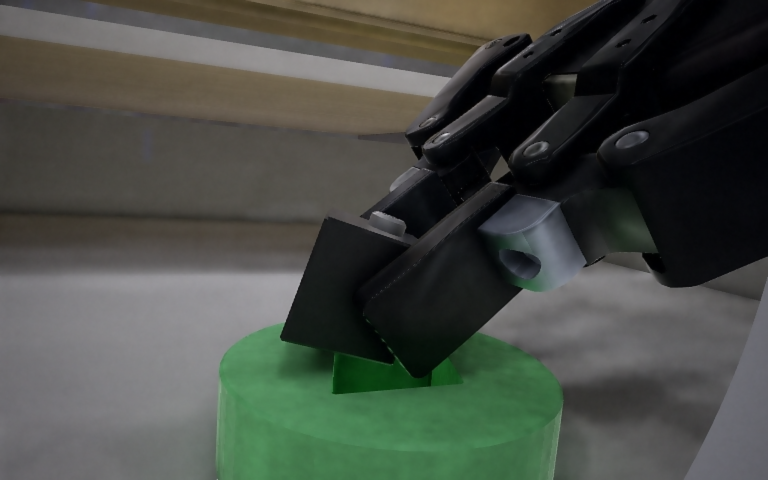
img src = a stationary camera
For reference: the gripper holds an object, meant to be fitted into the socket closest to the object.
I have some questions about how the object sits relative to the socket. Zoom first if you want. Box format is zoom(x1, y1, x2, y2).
zoom(160, 80, 560, 480)
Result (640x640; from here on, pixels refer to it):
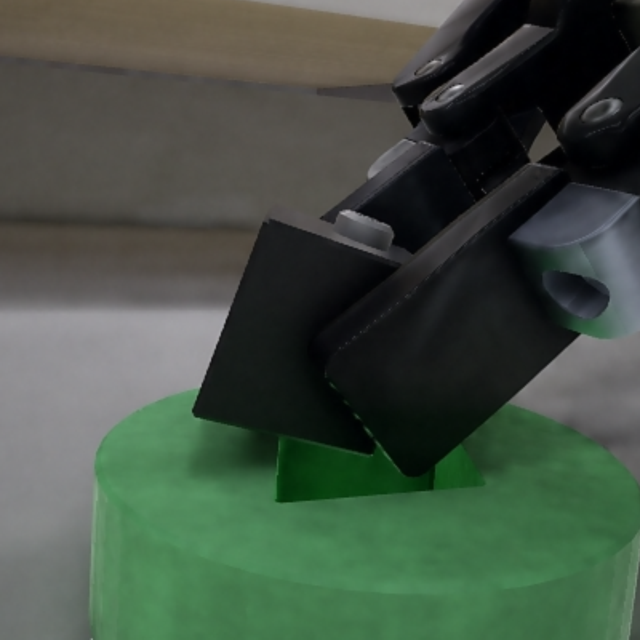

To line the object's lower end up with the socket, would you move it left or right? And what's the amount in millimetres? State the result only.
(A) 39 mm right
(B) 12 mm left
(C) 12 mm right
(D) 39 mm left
C

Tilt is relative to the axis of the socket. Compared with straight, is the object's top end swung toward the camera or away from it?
The top end is swung away from the camera.

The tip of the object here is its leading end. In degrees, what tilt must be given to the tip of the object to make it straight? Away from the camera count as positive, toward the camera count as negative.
+2°

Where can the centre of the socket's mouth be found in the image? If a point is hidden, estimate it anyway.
(370, 449)

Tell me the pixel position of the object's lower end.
(281, 405)

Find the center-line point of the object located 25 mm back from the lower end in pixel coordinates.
(347, 235)

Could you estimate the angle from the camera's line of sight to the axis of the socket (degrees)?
70°

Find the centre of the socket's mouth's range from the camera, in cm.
11.9 cm

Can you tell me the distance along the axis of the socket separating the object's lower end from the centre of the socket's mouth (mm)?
5 mm

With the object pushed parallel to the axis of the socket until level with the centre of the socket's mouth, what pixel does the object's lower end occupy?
(279, 439)
